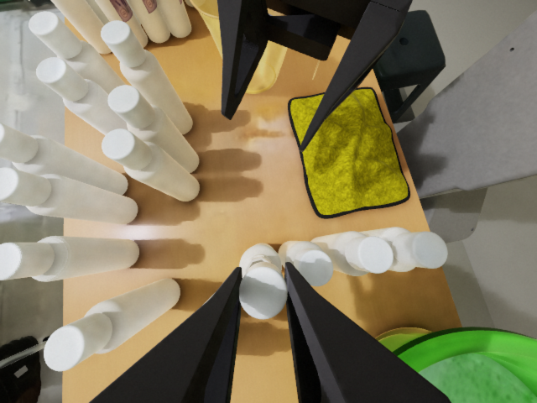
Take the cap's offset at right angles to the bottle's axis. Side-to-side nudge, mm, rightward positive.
-3.0 mm
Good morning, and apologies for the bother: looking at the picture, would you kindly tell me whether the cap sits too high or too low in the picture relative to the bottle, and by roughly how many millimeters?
Too low, by 3.6 mm
